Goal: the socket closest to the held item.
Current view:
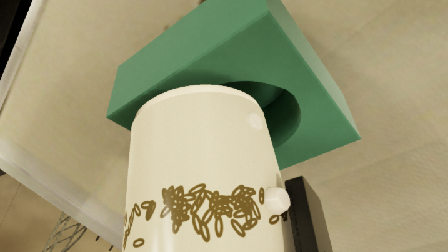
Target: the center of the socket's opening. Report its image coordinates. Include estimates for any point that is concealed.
(239, 125)
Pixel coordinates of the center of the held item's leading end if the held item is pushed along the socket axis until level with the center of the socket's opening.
(198, 108)
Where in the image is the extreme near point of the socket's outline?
(240, 79)
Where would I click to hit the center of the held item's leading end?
(198, 118)
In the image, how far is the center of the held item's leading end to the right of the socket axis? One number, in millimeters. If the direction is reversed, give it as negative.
-20.5
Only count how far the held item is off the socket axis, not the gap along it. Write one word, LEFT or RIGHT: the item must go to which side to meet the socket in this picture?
RIGHT
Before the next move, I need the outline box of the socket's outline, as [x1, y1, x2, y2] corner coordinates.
[176, 81, 301, 158]
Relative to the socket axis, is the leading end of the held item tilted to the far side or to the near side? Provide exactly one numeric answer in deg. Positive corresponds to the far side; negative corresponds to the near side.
-9.6
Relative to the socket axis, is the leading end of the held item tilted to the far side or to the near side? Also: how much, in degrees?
9.6° to the near side
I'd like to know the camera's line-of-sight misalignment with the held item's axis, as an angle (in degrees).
60.3
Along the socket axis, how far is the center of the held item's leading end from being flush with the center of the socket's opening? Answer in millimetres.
6.2 mm
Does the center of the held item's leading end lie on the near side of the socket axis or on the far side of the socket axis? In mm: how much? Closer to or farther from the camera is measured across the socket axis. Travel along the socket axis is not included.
15.5 mm to the near side
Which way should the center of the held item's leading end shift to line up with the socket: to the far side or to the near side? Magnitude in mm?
15.5 mm to the far side
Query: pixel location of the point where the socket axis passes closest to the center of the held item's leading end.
(240, 134)
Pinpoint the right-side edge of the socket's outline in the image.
(301, 121)
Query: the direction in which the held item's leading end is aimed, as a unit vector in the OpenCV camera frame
[-0.13, -0.86, 0.49]
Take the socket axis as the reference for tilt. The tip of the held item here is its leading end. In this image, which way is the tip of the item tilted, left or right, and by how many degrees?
Left, 4.0 degrees
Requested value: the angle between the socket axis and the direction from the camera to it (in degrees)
52.8
